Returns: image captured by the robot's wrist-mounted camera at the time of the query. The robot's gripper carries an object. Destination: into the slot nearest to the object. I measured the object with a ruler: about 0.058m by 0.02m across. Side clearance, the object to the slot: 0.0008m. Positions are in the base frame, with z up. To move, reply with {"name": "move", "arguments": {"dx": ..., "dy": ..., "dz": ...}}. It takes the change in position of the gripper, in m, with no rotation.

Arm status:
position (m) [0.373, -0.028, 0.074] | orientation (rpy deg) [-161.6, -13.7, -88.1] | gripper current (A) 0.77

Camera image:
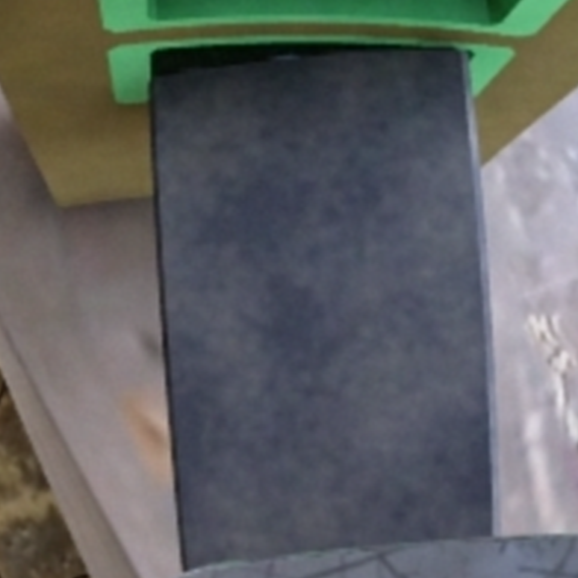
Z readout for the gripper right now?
0.074 m
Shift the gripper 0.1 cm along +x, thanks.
{"name": "move", "arguments": {"dx": 0.001, "dy": 0.000, "dz": 0.000}}
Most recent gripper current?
0.77 A
